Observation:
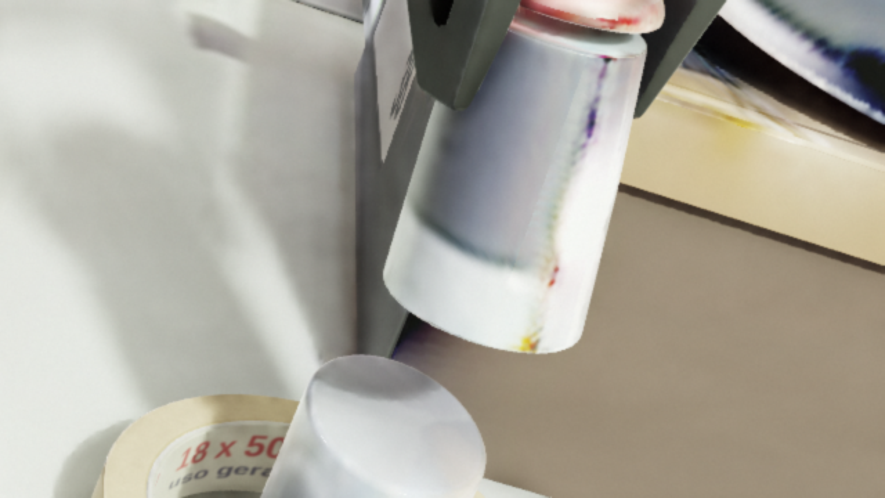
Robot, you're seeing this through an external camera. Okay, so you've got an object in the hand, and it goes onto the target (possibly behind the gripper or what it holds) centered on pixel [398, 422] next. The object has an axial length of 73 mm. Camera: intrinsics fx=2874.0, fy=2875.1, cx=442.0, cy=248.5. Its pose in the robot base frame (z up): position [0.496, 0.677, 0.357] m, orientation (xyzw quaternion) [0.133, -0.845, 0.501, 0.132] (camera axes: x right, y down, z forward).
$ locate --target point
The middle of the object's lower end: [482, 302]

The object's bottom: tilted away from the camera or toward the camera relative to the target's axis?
Toward
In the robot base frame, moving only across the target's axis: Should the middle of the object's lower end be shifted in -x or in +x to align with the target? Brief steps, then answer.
Move right ≈ -5.4 mm, along [-0.99, 0.12, 0.00]
Move away from the camera ≈ 6.5 mm, along [-0.12, -0.99, 0.00]
x: -5.4 × -0.99 + 6.5 × -0.12 = 4.6 mm
=> +x
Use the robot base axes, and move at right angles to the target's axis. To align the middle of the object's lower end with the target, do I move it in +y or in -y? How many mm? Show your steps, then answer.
Move right ≈ -5.4 mm, along [-0.99, 0.12, 0.00]
Move away from the camera ≈ 6.5 mm, along [-0.12, -0.99, 0.00]
y: -5.4 × 0.12 + 6.5 × -0.99 = -7.1 mm
=> 7.1 mm -y
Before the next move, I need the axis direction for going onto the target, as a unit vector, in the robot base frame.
[0.00, 0.00, -1.00]
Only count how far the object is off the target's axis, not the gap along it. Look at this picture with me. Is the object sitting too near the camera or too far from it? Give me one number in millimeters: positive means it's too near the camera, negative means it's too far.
+6.5 mm
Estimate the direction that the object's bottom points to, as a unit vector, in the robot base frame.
[-0.13, 0.18, -0.98]
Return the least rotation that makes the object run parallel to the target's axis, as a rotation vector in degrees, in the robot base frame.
[-10, -8, 0]
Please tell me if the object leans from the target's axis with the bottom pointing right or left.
Right
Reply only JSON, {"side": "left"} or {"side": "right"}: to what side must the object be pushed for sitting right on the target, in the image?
{"side": "left"}
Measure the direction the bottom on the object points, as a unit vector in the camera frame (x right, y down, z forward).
[-0.24, 0.92, 0.31]
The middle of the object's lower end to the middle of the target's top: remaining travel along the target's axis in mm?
36.7 mm
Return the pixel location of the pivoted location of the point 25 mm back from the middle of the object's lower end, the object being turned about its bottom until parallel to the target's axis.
[529, 197]
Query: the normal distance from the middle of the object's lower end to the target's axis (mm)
8.5
